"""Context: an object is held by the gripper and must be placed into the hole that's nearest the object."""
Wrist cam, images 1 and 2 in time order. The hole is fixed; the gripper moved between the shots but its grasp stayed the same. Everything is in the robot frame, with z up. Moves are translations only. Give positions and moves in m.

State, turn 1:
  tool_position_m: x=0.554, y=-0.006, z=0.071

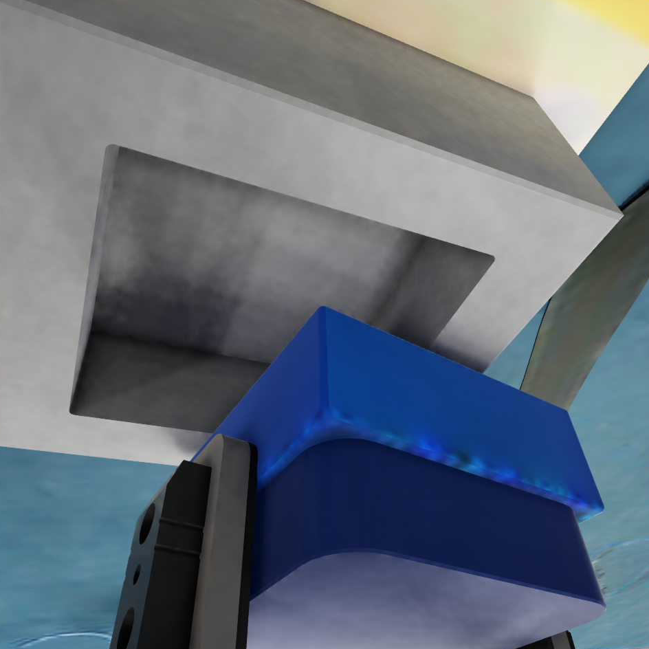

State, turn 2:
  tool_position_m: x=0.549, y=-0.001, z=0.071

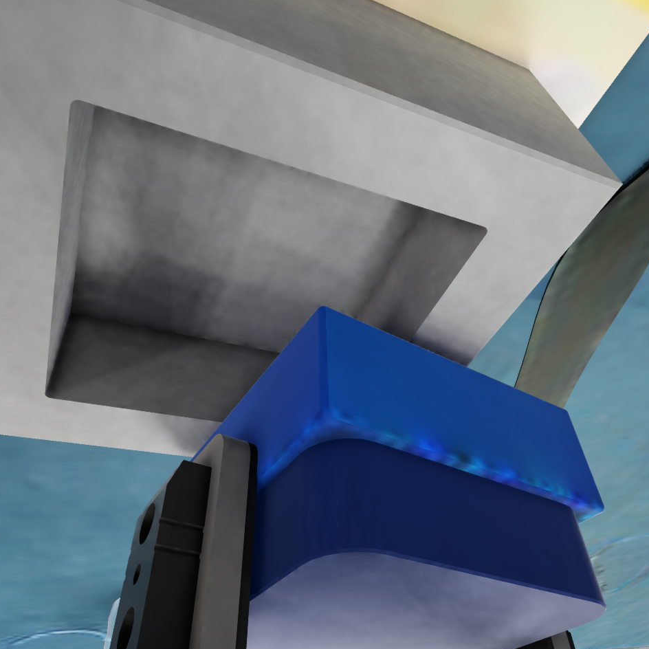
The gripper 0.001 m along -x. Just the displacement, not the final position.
x=-0.001, y=0.000, z=0.000

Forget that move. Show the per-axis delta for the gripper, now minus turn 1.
x=-0.005, y=0.005, z=0.000

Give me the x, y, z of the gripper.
x=0.549, y=-0.001, z=0.071
